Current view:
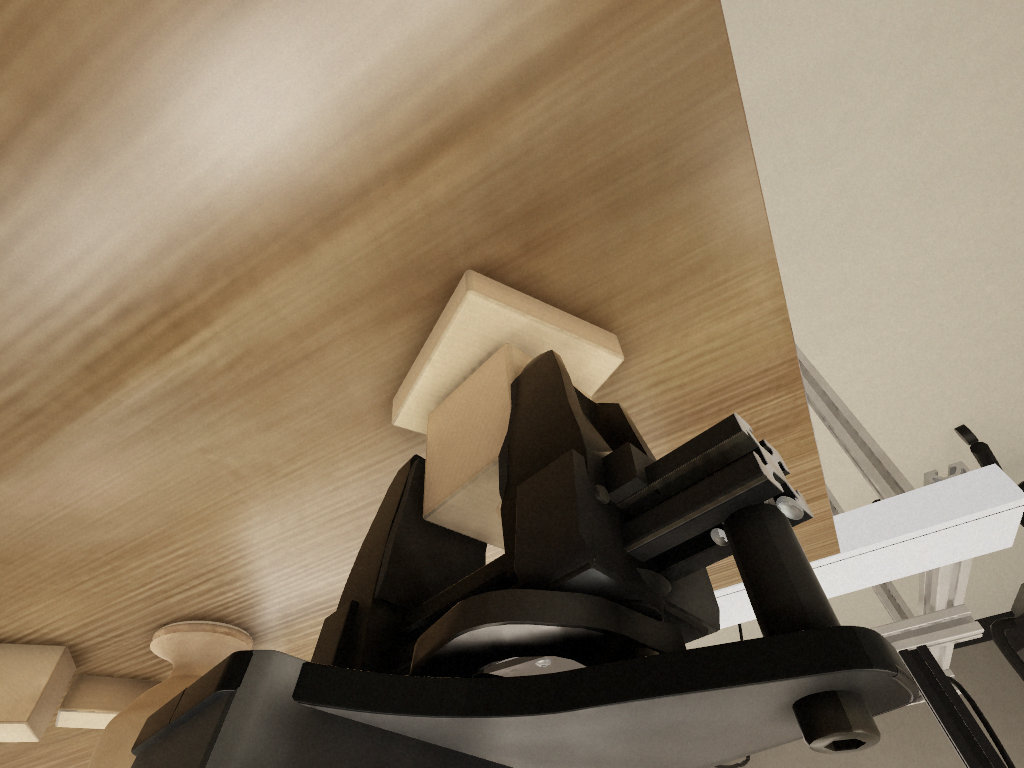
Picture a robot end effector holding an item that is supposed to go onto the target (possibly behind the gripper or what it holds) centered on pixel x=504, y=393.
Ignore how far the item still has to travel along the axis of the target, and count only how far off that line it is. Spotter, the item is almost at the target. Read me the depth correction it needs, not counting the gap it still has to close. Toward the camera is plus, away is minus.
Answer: +2 mm
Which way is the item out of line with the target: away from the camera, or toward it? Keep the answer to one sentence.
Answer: It is out of line away from the camera.
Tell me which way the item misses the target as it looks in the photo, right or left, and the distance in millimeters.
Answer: Right, 1 millimeter
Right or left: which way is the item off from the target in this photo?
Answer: It's off to the right.
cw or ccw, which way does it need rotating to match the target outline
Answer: ccw
